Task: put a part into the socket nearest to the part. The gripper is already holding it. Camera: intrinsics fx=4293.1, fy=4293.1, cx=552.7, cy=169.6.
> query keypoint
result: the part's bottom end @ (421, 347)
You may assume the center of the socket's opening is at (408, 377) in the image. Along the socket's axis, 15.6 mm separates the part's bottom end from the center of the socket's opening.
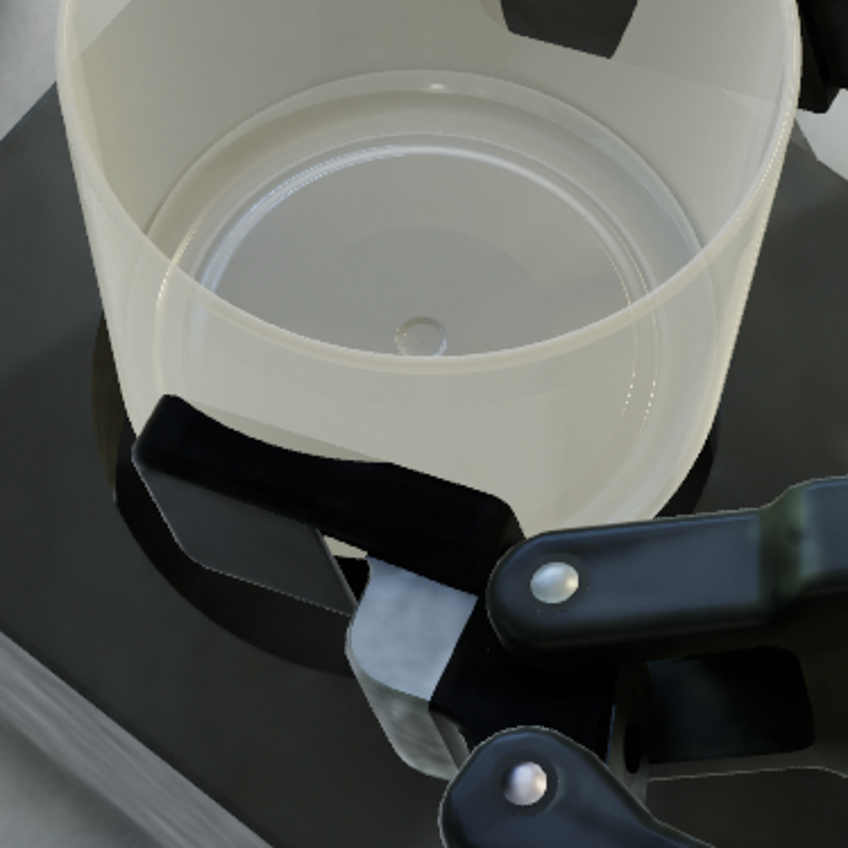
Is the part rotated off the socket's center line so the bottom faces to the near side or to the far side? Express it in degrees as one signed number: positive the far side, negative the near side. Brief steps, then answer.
If it were straight, the part would be seen about 22° from end-on
It's seen about 27° from end-on
Its tail end leans 27 - 22 = 5° to the far side, so its bottom points to the near side
So: -5
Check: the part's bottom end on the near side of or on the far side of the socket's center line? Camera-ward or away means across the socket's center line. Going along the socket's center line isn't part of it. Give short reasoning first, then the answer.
Bottom at (421, 347), socket at (408, 377)
Gap along the axis ≈ 15.6 mm
Pushed straight in, it lands at (425, 403)
Its miss has a component of 26.9 px to the near side
Scale that way ≈ 9.11 px/mm
Offset = 26.9 / 9.11 = 3.0 mm
So: near side
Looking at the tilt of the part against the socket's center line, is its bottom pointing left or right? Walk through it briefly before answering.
Bottom at (421, 347)
50 mm back along its center line: (428, 92)
If it were straight, that would be at (409, 140)
The difference has a component of 21.5 px right
At about 11.27 px/mm, that's 21.5 / 11.27 = 1.9 mm
Its tail end leans asin(1.9 / 50) = 2° that way, so its bottom points left
So: left
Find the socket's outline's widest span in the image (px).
633
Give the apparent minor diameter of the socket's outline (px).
588
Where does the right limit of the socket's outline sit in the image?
(723, 357)
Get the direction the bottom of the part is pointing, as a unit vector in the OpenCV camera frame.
[-0.04, 0.49, 0.87]
